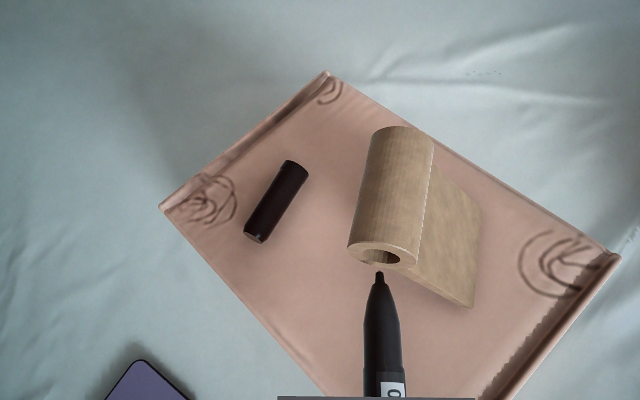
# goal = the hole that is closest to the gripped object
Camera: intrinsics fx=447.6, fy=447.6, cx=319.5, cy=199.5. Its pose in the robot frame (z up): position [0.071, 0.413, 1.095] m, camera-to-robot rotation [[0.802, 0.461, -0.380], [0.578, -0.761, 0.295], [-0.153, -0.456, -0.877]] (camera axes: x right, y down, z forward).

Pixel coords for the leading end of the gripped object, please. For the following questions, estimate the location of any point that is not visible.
[379, 270]

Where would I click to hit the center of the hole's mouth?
[381, 256]

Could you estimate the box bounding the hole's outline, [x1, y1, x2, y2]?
[362, 249, 400, 263]

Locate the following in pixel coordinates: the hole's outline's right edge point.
[400, 260]

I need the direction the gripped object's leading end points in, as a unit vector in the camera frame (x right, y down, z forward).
[0.03, -0.86, 0.50]

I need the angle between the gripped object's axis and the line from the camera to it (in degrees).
69 degrees

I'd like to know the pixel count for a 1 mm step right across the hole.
2.6

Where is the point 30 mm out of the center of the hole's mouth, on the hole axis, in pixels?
[367, 334]

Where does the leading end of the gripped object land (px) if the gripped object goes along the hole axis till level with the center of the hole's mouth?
[380, 262]

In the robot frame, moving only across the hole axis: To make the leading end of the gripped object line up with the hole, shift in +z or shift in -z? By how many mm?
+z, 6.7 mm

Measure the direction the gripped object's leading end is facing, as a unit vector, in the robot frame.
[-0.57, 0.82, -0.05]

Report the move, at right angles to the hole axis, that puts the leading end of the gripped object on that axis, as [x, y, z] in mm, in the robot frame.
[0.4, 0.2, 6.7]

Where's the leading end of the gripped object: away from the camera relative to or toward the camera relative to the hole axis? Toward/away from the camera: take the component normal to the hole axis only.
Away

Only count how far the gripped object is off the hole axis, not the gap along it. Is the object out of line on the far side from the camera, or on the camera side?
On the far side from the camera, 6.7 mm.

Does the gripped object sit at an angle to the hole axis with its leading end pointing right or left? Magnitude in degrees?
Left, 12 degrees

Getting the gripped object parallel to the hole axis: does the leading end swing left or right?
Right

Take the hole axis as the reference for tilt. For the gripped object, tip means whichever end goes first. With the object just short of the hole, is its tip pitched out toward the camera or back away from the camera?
Back away from the camera

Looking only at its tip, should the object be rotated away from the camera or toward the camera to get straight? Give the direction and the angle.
Toward the camera, 4°

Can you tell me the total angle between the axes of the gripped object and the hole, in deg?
13 degrees
